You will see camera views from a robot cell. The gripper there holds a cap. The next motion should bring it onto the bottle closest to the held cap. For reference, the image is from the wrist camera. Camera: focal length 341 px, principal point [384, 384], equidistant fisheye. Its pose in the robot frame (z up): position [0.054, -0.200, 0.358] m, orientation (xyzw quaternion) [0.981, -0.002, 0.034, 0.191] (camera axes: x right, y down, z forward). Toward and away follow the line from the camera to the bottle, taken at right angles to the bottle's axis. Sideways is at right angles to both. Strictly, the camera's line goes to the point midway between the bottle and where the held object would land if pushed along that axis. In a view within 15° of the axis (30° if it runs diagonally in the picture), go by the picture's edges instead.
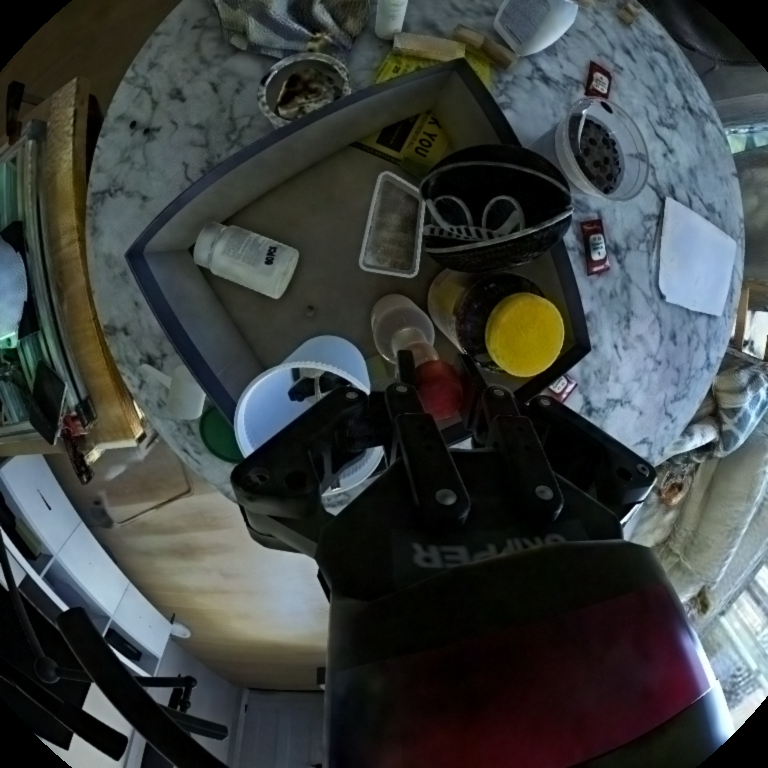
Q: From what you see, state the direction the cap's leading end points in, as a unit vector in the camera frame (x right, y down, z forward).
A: [-0.02, -0.58, 0.81]

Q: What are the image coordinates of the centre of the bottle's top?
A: [424, 373]

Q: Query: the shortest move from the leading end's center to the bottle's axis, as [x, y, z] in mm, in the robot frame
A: [1.1, -6.7, 0.0]

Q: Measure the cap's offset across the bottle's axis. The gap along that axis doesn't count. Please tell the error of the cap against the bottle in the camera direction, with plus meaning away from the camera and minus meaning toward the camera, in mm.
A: -6 mm

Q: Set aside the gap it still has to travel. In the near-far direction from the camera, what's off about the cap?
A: It's too near the camera.

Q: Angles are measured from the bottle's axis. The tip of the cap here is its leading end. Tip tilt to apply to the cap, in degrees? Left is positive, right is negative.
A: +9°

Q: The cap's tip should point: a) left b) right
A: a

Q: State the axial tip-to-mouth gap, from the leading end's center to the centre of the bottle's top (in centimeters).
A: 3.0

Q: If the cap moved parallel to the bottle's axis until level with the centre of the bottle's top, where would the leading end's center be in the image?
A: [422, 362]

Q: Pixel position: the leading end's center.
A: [433, 381]

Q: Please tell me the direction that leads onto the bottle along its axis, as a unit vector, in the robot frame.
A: [0.00, 0.00, -1.00]

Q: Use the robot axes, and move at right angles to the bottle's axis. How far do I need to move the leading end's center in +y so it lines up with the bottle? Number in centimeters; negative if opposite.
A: -0.7

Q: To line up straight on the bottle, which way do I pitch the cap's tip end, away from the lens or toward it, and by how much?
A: Away from the lens, 11°

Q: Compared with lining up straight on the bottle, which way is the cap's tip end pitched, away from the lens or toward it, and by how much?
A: Toward the lens, 11°

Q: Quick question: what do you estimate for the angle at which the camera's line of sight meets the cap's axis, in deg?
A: 36

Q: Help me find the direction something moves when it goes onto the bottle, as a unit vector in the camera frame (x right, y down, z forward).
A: [-0.07, -0.37, 0.92]

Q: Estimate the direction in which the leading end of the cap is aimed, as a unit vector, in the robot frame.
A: [0.05, 0.24, -0.97]

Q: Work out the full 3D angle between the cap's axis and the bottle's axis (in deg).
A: 14
